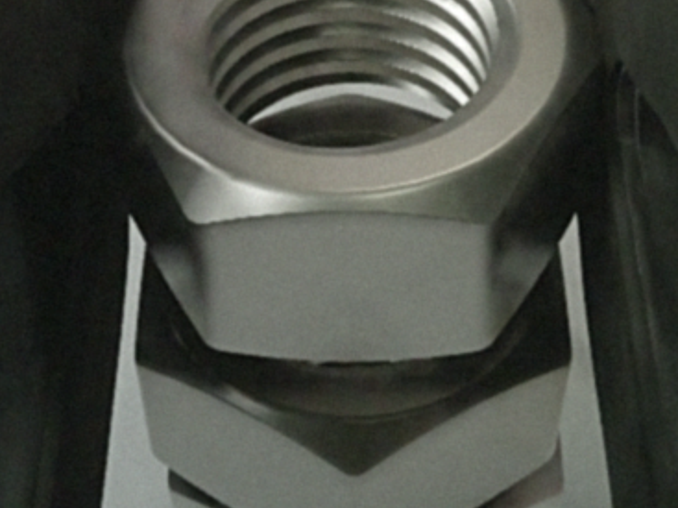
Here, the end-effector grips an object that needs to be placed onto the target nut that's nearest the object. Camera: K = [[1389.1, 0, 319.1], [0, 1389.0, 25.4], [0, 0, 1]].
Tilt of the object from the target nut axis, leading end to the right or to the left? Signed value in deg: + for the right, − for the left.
1

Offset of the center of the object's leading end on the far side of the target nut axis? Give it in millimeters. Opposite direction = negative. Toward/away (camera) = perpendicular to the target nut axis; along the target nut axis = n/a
1.6
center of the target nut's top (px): (348, 241)
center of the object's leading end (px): (352, 187)
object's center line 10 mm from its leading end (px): (346, 56)
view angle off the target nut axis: 39 deg
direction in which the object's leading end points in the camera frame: [0.04, 0.74, 0.67]
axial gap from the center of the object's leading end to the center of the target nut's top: 2.7 mm
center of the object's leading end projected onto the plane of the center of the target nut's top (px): (352, 219)
